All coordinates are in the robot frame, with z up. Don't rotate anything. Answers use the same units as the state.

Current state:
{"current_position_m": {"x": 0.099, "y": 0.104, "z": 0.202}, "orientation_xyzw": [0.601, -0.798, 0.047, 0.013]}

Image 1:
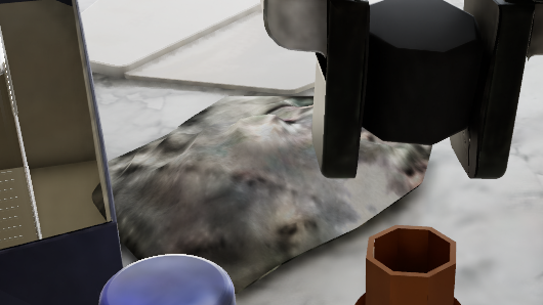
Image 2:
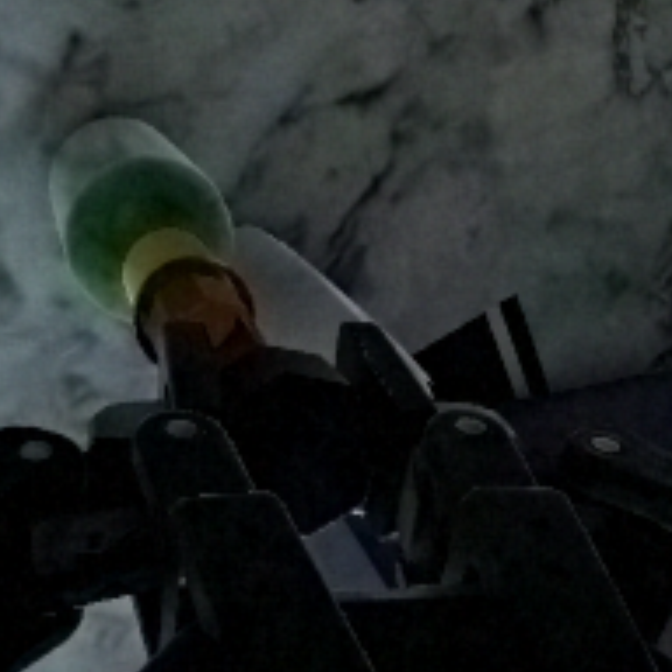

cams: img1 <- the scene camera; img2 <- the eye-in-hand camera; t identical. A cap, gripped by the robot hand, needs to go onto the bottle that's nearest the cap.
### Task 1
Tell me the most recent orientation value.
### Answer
[0.601, -0.798, 0.047, 0.013]

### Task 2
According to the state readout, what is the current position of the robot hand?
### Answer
{"x": 0.099, "y": 0.104, "z": 0.202}
